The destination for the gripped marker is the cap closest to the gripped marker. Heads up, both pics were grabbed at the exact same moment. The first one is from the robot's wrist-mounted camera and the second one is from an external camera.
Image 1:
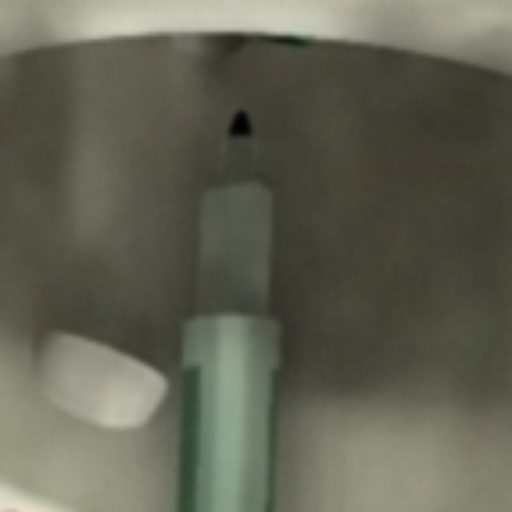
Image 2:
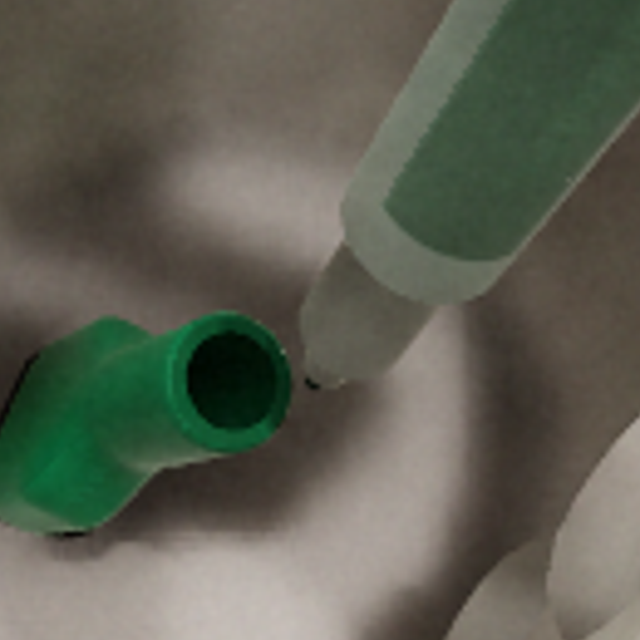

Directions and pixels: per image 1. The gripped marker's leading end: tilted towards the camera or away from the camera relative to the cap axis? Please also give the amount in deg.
Away, 14 degrees

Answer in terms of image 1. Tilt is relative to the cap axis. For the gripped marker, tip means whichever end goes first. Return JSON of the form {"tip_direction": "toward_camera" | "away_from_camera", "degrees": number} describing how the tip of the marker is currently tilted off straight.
{"tip_direction": "away_from_camera", "degrees": 14}

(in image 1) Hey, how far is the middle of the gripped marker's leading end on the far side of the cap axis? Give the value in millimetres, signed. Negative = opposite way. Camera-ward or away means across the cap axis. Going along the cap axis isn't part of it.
2.9

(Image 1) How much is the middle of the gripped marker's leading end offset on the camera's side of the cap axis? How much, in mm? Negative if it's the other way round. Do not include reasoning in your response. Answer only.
-2.9

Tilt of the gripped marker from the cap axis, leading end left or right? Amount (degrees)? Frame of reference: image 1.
Left, 13 degrees
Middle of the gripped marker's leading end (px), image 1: [241, 110]
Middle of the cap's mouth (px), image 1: [263, 33]
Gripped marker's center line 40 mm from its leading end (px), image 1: [224, 505]
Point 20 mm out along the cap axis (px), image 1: [207, 239]
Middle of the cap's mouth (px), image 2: [232, 380]
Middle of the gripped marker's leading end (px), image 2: [312, 384]
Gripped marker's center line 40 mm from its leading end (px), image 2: [571, 19]
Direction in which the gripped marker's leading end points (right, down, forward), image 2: [-0.26, 0.52, 0.82]
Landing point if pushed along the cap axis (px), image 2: [267, 397]
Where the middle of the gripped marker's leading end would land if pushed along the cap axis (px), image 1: [261, 36]

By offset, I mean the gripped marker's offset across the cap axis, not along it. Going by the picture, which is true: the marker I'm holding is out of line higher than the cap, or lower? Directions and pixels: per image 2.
lower
